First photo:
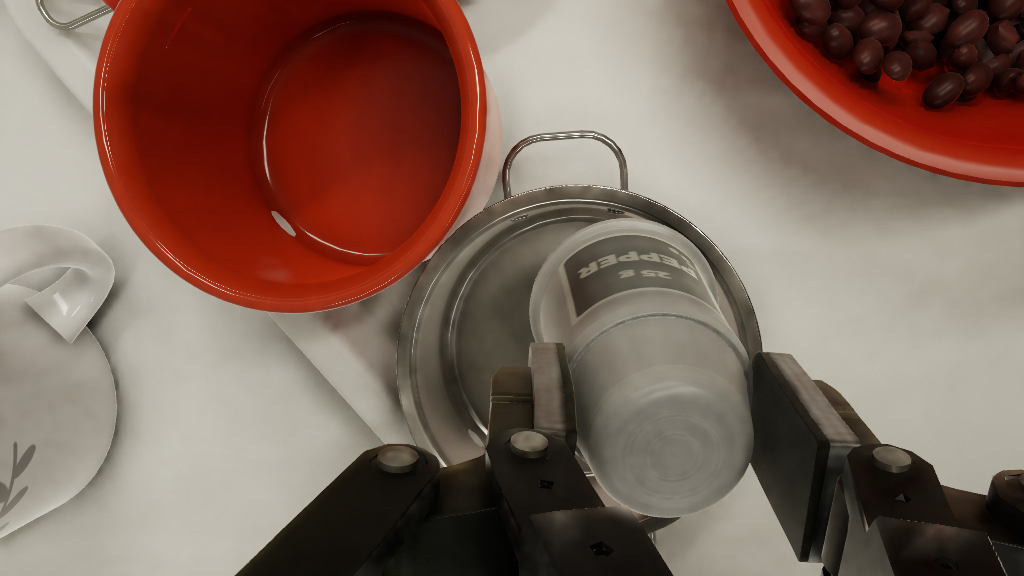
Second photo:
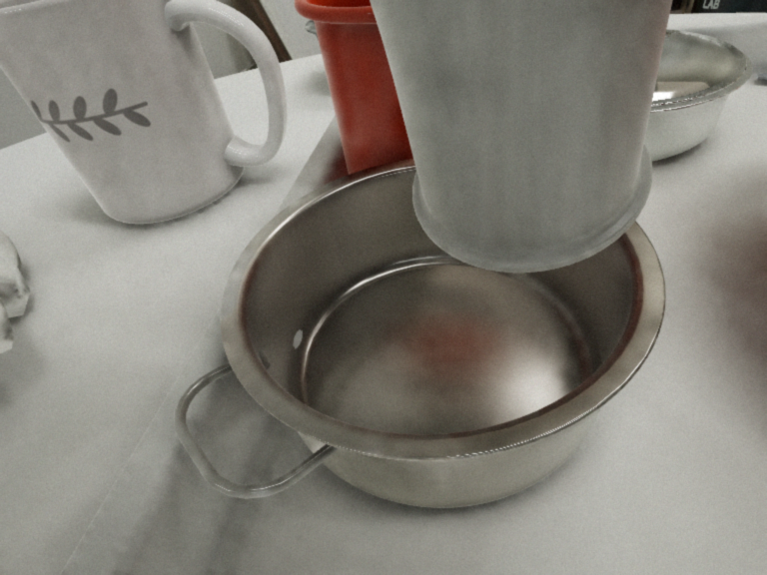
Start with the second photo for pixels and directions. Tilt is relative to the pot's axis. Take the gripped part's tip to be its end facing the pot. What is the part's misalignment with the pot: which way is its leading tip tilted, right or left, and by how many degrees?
Right, 6 degrees

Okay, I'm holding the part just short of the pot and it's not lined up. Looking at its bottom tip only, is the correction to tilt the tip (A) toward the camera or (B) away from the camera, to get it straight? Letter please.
A

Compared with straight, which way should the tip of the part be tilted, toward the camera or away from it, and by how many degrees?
Toward the camera, 15°

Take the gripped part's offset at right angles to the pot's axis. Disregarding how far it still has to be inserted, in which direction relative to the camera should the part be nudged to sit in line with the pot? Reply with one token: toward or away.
toward

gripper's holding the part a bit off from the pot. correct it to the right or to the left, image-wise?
to the left
